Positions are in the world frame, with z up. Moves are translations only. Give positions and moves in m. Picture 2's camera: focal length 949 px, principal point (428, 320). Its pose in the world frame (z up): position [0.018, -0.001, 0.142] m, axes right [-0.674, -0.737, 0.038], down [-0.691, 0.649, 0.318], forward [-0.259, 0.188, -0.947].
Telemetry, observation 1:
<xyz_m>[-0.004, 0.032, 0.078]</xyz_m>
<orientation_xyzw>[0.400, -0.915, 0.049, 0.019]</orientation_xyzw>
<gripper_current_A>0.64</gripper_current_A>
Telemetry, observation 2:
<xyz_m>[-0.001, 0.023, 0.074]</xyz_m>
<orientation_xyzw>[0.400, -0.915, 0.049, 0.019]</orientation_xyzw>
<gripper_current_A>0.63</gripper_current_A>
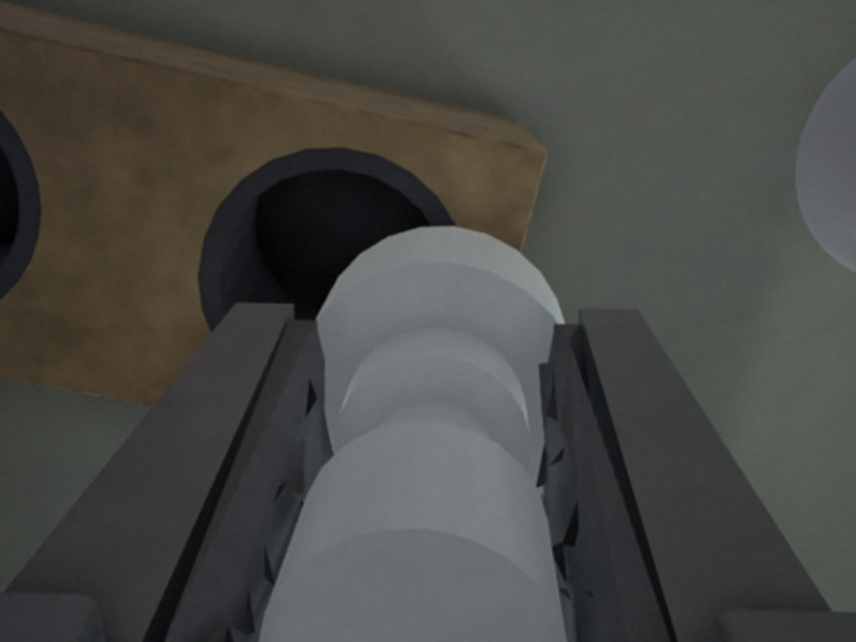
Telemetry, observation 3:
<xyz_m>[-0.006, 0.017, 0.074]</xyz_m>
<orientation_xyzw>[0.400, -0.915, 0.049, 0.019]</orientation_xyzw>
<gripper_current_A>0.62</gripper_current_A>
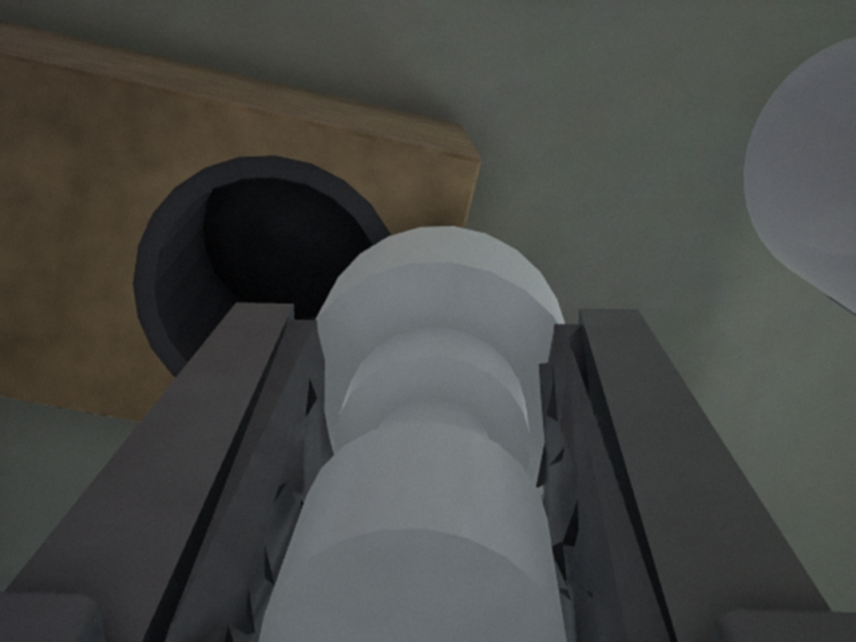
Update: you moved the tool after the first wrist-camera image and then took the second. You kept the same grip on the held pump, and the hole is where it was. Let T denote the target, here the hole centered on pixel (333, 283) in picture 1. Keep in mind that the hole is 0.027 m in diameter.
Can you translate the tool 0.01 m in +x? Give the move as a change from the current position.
[0.010, 0.000, 0.000]
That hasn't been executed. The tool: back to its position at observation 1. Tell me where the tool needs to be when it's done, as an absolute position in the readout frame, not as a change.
[-0.004, 0.032, 0.078]
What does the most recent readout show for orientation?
[0.400, -0.915, 0.049, 0.019]
